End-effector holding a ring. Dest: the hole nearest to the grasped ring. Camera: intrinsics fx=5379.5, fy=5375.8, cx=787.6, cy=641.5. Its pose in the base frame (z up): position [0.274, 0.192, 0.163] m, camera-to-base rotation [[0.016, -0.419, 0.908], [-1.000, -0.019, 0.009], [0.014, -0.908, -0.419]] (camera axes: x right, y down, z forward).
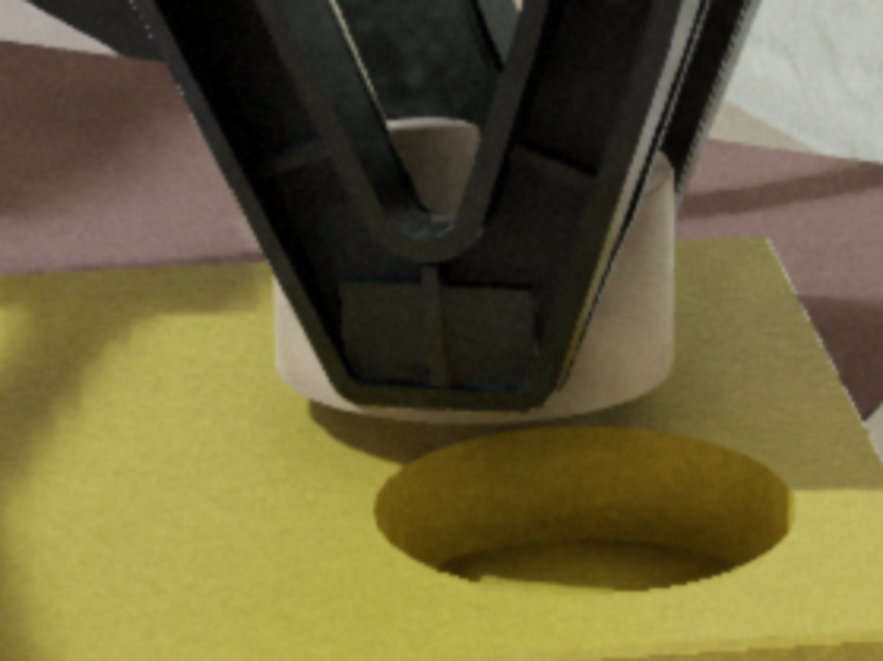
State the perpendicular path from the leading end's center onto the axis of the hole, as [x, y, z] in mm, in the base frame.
[-16.4, -8.0, 0.0]

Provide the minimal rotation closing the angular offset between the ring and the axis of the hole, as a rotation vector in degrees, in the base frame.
[0, -4, 0]

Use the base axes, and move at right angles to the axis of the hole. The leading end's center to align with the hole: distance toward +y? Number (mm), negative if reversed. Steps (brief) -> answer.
Move to the right ≈ 6.9 mm, along [0.06, -1.00, 0.00]
Move away from the viewer ≈ -16.9 mm, along [1.00, 0.06, 0.00]
y: 6.9 × -1.0 + -16.9 × 0.06 = -7.9 mm
So: -7.9

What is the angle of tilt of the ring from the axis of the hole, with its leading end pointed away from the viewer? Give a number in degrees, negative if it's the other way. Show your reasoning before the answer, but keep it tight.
Leading end at [474, 362]
10 mm back along its center line: [473, 213]
If it were straight, that would be at [473, 217]
The difference has a component of 4.1 px away from the viewer
At about 5.44 px/mm, that's 4.1 / 5.44 = 0.8 mm
Its top leans asin(0.8 / 10) = 5° that way, so its leading end points toward the viewer
So: -5

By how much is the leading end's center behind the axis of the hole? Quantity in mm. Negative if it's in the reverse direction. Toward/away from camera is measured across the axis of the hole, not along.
16.9

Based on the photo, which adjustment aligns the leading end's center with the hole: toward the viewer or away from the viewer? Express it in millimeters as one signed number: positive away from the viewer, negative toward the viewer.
-16.9
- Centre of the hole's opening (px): [585, 507]
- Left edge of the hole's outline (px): [372, 508]
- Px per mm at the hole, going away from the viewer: 6.4
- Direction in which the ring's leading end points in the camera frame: [-0.01, 0.94, 0.35]
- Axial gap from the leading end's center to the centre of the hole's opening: 2.9 mm
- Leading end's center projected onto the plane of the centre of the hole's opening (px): [475, 404]
